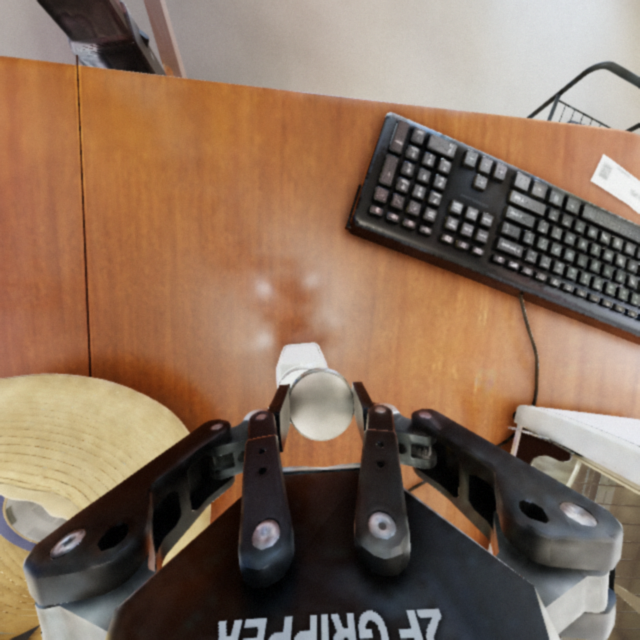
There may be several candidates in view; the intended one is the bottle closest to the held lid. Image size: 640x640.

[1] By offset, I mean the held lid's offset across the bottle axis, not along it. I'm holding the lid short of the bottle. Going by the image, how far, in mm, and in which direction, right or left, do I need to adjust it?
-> 11 mm, left

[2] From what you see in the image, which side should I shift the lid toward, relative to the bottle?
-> The left

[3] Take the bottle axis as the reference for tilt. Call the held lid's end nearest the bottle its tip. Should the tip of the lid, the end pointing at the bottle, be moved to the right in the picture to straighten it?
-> No

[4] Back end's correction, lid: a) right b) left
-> a

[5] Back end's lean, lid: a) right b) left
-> b

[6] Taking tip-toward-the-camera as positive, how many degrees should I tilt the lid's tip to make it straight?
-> 12.6 degrees

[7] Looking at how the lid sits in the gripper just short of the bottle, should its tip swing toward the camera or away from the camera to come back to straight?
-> Its tip should swing 12.6° toward the camera.

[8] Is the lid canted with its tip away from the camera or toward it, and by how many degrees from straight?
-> Tip away from the camera, 12.6°
